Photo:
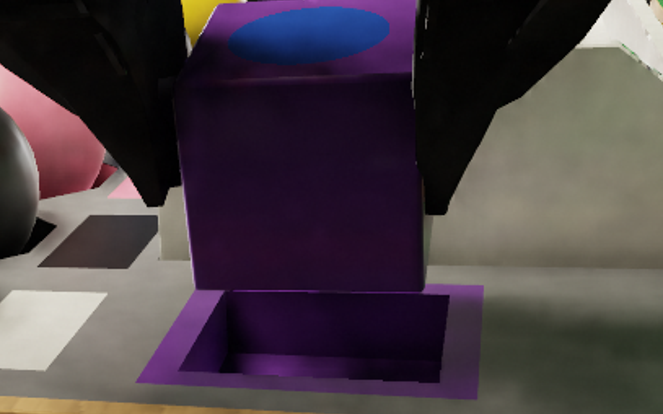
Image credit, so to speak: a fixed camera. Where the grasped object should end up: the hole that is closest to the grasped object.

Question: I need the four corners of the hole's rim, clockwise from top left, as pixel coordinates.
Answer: (225,288), (453,295), (437,384), (173,370)
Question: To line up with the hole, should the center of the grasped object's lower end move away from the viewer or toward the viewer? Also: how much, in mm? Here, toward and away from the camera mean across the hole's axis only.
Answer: Toward, 0.2 mm
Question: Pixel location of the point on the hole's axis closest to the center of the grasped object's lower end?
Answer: (318,240)
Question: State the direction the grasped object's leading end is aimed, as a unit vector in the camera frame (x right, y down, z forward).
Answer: [0.16, 0.85, 0.51]
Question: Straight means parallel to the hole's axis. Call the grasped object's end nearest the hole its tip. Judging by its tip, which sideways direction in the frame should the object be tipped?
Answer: Left
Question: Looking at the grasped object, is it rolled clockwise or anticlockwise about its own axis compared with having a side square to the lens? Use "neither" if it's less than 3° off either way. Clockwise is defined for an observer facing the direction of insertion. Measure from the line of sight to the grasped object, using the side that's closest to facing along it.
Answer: Clockwise
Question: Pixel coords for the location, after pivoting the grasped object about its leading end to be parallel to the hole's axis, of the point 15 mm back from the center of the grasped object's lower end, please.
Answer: (317,94)
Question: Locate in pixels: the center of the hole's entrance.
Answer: (319,331)
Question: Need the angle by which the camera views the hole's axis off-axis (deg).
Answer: 69°
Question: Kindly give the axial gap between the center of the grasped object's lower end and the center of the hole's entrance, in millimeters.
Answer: 9.9 mm
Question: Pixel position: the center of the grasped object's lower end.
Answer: (319,240)
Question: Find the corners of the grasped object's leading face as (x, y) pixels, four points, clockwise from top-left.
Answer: (232,192), (437,190), (424,296), (192,293)
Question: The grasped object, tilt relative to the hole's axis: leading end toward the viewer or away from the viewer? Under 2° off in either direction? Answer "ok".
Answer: Away
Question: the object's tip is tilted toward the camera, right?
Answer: no
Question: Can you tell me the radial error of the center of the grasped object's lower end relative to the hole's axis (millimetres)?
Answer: 0.2 mm
